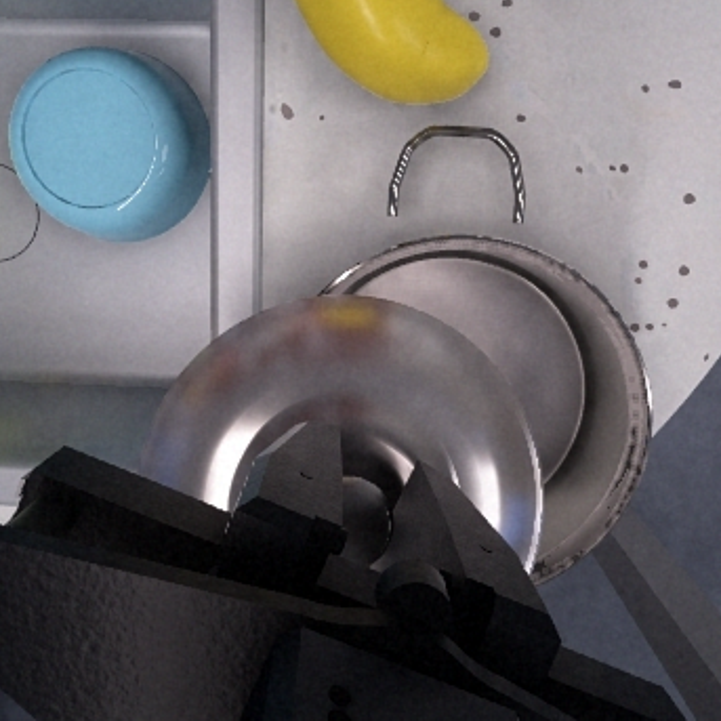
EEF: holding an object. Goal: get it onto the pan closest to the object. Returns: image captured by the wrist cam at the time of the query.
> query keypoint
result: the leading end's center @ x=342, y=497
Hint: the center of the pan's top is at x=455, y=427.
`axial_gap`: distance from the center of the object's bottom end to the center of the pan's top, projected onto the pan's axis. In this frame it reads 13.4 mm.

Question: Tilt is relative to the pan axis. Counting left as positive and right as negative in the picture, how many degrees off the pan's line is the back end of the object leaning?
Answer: -7°

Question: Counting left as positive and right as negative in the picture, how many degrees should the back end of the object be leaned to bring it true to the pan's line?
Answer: 7°

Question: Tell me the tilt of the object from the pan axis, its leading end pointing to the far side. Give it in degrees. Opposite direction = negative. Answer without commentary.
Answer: 11

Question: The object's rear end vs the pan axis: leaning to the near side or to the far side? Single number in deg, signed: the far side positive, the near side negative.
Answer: -11

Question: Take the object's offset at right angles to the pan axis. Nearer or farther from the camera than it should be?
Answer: farther

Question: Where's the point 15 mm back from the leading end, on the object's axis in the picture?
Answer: x=346, y=514

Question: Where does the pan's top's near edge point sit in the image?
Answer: x=444, y=233

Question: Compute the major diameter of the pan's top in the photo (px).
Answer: 390

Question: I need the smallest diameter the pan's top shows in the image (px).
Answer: 366

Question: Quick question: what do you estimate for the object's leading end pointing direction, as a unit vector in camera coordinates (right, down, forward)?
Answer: [-0.05, 0.05, 1.00]

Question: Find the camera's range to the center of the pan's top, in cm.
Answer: 16.7 cm

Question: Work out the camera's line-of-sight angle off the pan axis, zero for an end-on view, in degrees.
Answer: 20

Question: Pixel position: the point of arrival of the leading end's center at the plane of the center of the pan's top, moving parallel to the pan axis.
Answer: x=346, y=475
